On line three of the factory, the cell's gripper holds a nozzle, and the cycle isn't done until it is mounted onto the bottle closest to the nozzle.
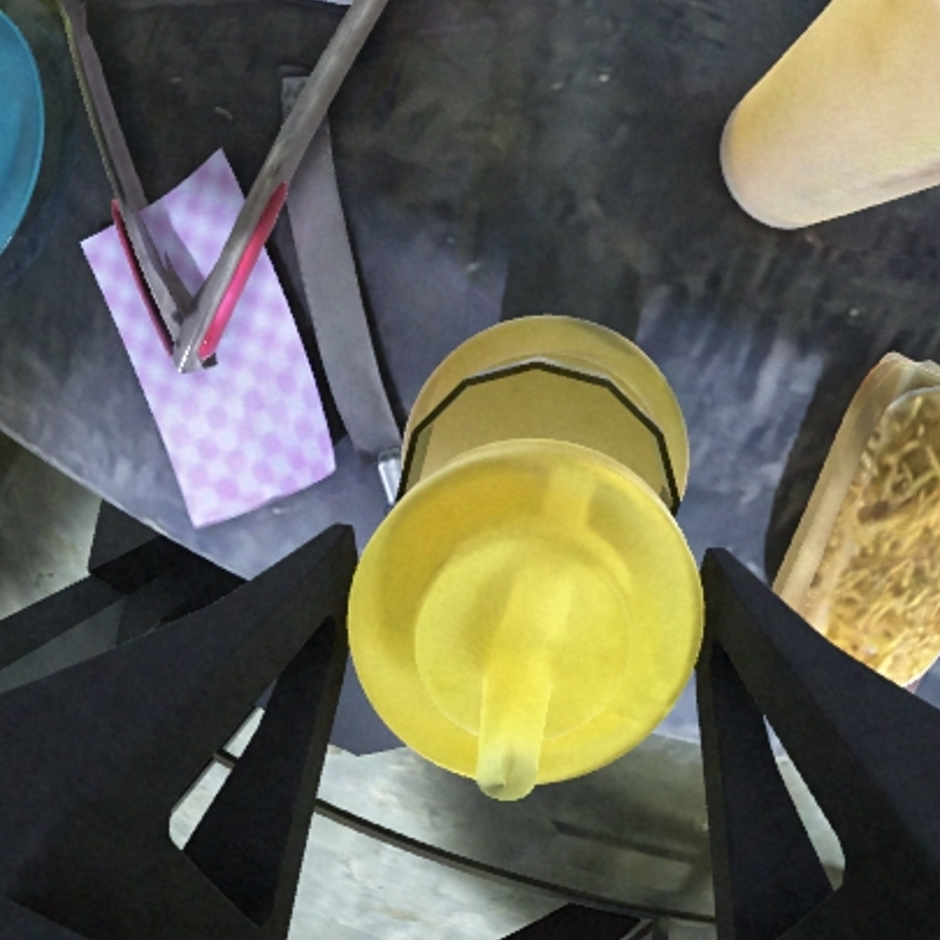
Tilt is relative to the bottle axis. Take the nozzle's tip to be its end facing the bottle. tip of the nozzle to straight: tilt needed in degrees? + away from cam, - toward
-4°
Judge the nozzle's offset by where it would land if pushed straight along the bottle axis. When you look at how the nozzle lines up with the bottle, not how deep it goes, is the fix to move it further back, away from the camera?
No
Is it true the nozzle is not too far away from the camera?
No
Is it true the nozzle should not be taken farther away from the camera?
Yes
